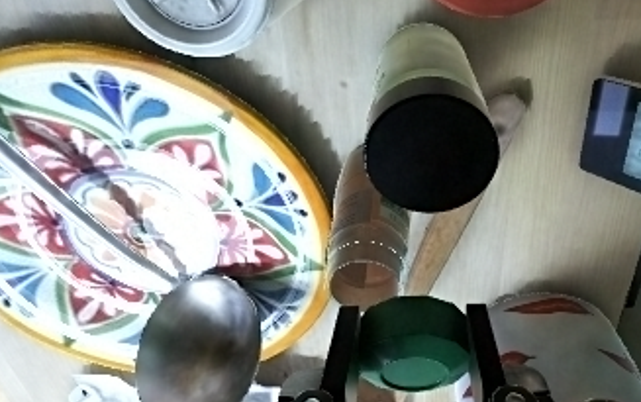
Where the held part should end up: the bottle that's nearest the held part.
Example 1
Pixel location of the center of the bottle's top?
(364, 289)
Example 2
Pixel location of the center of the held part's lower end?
(412, 327)
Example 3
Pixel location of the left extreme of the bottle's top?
(323, 287)
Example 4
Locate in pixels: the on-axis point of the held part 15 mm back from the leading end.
(413, 368)
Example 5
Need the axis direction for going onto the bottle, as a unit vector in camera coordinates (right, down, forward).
[-0.01, -0.47, 0.88]
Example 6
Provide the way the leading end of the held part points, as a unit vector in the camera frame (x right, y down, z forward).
[-0.02, -0.61, 0.79]
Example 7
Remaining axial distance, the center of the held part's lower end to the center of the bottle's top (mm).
28.4 mm
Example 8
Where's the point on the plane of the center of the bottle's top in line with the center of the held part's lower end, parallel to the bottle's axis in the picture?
(412, 272)
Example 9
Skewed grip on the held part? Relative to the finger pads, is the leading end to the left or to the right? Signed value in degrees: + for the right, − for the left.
0
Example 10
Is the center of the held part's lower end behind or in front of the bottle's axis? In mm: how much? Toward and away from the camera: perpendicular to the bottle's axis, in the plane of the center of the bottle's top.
in front, 10.9 mm
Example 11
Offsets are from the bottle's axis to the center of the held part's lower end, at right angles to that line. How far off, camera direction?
10.9 mm too close to the camera.
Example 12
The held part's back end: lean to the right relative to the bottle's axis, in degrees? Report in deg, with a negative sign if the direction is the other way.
1
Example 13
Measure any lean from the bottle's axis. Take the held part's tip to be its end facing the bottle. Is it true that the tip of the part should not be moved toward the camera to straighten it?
Yes
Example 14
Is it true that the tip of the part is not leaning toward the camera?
No
